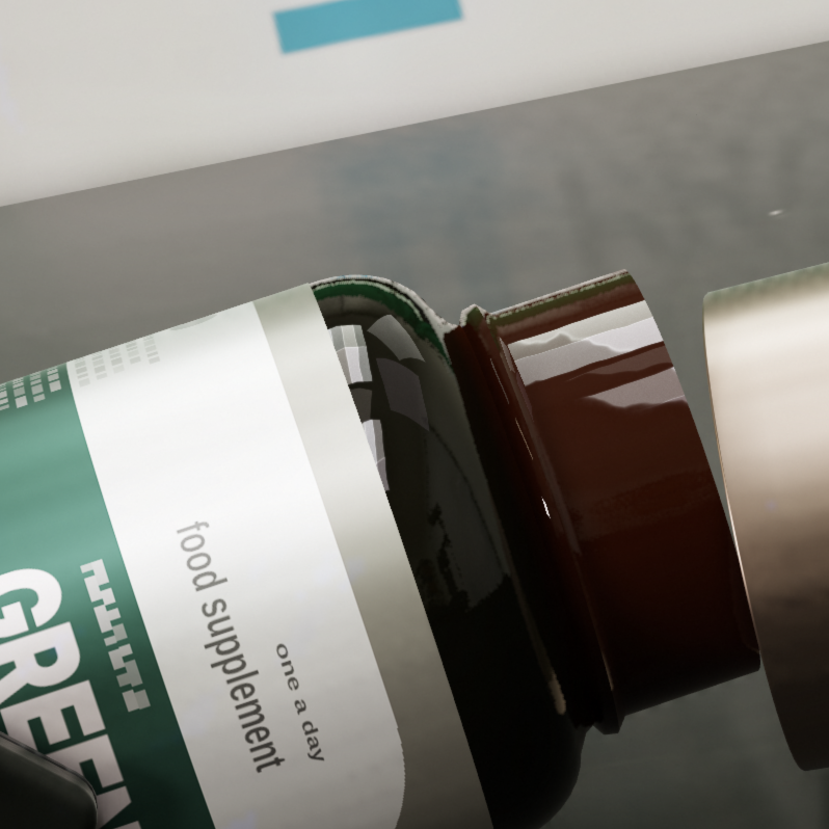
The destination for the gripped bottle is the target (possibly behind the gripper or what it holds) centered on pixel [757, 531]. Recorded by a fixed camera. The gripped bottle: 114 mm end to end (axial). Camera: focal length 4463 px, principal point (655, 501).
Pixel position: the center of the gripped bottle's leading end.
(689, 470)
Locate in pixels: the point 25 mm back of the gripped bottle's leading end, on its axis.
(468, 544)
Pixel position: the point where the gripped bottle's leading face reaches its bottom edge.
(757, 670)
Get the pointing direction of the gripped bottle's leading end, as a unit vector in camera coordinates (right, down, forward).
[0.94, -0.32, 0.08]
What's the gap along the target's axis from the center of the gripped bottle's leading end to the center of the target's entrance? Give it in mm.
5.5 mm
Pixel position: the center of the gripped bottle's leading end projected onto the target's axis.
(707, 541)
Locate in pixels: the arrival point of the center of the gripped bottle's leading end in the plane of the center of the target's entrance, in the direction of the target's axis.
(739, 460)
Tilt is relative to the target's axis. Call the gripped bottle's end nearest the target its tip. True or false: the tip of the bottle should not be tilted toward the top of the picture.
True
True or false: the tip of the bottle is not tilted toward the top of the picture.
False
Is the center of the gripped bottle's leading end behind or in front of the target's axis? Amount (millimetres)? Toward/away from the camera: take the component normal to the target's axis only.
3.5 mm in front
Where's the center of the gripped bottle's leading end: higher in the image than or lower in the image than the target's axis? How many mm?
7.9 mm higher
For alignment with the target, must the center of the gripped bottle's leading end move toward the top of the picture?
No
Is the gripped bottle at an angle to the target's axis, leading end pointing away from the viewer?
Yes
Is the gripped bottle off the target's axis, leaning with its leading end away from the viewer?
Yes
